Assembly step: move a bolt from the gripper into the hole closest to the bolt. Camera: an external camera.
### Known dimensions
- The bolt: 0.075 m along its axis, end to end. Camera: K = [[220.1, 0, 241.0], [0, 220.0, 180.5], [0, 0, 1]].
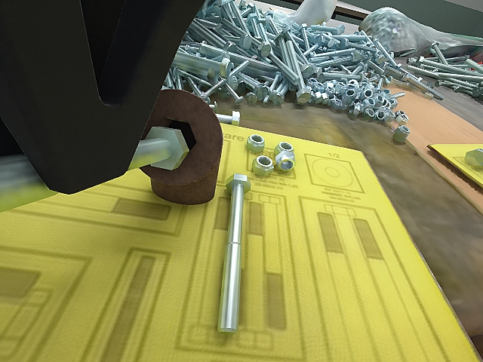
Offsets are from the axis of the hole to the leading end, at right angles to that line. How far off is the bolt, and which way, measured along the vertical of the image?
2.8 mm toward the bottom

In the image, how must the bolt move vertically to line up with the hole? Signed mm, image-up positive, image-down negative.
+2.8 mm

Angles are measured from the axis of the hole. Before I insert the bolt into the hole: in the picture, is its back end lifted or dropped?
Dropped

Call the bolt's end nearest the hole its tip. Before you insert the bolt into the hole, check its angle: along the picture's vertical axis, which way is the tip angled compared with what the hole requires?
Up

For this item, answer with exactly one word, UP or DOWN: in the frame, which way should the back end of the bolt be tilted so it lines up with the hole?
UP

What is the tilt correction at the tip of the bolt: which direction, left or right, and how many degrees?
Left, 15°

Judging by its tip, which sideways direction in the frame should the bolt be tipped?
Left

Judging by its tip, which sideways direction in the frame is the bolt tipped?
Right
